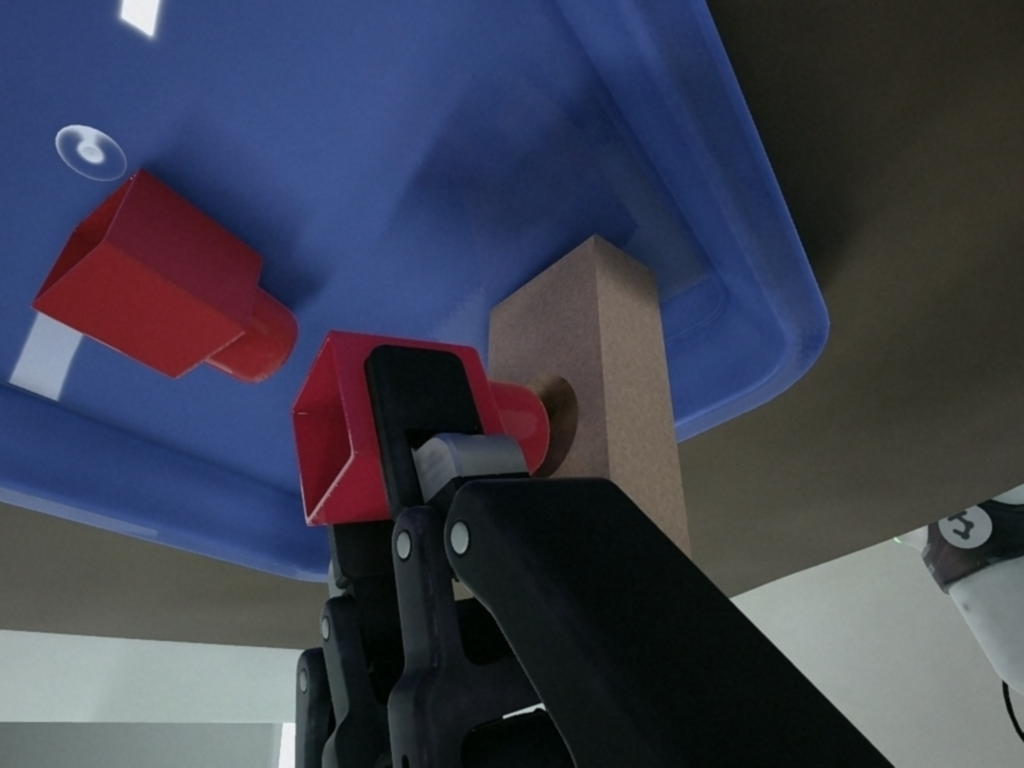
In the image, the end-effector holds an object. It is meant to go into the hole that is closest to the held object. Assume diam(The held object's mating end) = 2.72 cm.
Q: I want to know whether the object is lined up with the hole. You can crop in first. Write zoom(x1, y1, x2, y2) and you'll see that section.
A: zoom(170, 230, 620, 680)
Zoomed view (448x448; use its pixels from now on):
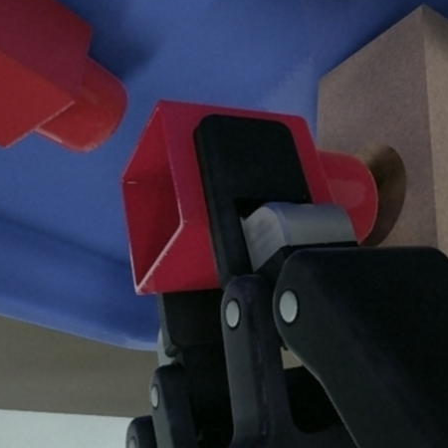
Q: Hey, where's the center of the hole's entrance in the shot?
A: (366, 197)
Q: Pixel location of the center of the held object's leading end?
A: (354, 201)
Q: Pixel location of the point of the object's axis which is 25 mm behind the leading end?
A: (275, 200)
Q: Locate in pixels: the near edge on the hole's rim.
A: (401, 209)
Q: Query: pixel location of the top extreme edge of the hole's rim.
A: (384, 144)
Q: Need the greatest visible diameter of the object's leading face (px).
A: 86
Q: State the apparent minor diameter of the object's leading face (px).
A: 53
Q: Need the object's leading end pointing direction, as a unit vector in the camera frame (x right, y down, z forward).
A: [0.80, 0.06, 0.60]
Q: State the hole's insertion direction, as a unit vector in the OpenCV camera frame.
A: [0.77, 0.31, 0.55]
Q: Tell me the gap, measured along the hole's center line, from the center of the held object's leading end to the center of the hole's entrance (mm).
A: 4.1
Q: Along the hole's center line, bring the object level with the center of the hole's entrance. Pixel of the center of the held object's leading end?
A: (365, 205)
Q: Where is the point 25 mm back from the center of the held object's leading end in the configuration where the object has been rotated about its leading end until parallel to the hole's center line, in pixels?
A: (278, 175)
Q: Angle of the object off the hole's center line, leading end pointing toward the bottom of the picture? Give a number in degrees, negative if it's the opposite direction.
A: -14
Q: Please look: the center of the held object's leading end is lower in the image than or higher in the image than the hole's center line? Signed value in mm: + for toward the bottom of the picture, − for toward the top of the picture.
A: 2.2
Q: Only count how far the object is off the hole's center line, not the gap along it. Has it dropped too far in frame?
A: Yes
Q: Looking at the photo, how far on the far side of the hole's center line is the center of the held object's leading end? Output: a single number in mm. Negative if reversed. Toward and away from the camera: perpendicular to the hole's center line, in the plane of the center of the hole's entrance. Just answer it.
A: -0.8
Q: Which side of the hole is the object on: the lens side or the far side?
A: the lens side
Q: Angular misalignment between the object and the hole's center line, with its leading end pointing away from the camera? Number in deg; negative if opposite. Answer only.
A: 3
